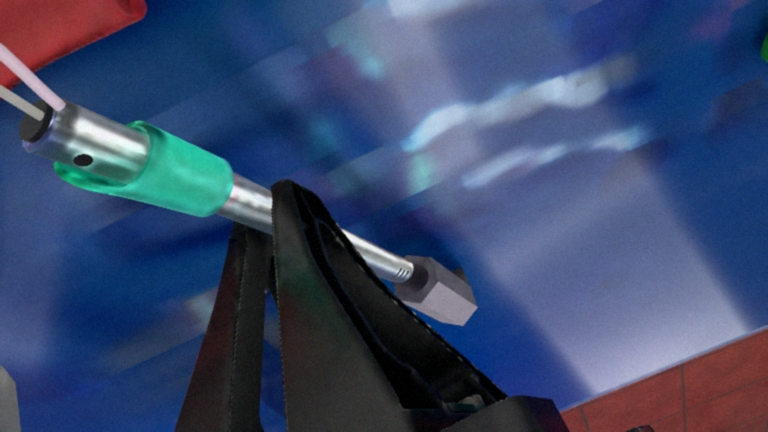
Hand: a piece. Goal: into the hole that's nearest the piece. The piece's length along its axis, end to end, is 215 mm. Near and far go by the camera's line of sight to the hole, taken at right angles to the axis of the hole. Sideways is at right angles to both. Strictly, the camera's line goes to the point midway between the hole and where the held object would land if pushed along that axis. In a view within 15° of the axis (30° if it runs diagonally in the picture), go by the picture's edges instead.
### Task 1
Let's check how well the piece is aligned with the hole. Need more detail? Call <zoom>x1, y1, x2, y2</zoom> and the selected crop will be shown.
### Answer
<zoom>350, 230, 450, 330</zoom>
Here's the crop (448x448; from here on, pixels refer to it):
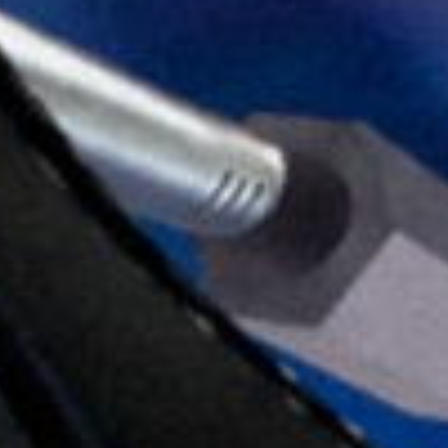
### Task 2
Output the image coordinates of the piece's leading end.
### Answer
(234, 185)
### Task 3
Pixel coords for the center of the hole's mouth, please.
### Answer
(285, 217)
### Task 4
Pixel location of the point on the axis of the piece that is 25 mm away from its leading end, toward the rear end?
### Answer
(81, 121)
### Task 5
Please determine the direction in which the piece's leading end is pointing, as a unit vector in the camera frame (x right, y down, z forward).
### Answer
[0.48, 0.27, 0.83]
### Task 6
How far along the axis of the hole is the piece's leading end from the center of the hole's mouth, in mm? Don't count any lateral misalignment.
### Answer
7.1 mm
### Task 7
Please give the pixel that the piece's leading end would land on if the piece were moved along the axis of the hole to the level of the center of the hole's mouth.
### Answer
(271, 207)
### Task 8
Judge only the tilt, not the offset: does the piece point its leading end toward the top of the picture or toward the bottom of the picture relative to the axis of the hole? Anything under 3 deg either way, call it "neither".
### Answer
up
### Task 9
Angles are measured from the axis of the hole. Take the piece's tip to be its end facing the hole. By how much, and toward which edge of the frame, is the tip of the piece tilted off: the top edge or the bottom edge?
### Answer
4° toward the top edge
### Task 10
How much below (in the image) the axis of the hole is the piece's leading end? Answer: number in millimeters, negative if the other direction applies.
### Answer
-0.1
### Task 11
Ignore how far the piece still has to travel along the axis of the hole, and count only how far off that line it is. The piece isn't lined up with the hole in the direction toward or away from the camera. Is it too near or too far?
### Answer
Too far
